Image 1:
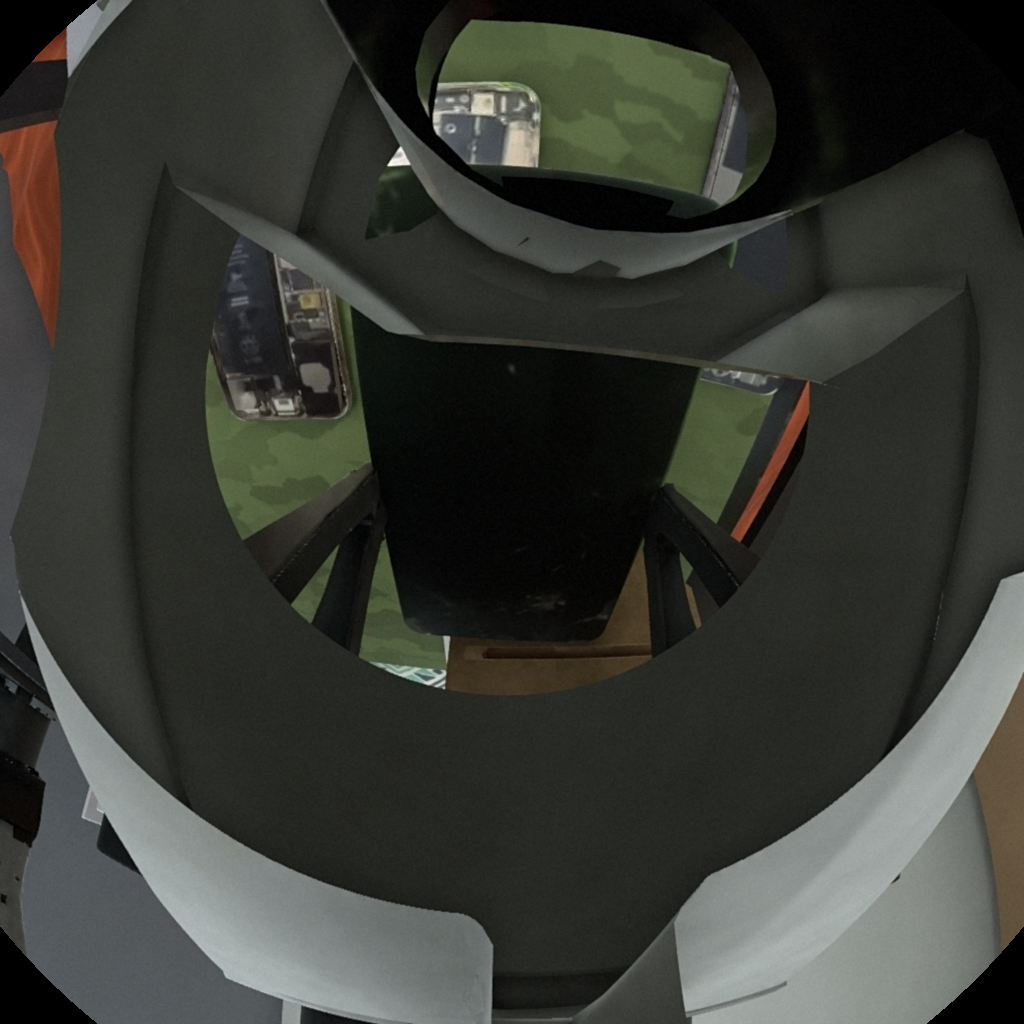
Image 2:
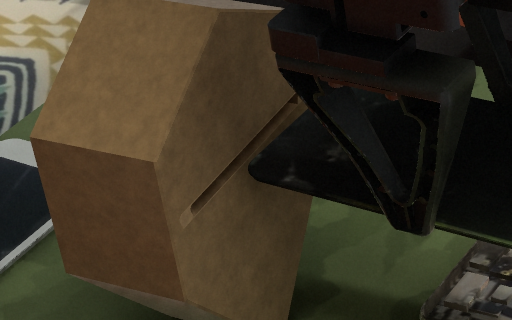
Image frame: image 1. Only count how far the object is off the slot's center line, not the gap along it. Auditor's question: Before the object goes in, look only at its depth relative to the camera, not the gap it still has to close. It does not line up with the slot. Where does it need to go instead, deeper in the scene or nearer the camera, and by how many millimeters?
Nearer the camera, 3 mm
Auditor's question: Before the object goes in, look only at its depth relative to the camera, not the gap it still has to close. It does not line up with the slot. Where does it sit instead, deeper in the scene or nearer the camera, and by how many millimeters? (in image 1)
Deeper in the scene, 3 mm
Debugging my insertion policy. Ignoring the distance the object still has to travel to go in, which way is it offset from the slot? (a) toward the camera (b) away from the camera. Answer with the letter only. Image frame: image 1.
b
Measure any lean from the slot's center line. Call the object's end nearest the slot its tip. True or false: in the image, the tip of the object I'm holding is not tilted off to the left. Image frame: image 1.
False
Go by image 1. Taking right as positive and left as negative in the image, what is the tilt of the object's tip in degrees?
-5°
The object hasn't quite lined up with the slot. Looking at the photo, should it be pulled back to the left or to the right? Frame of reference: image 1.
It should be pulled back to the right.
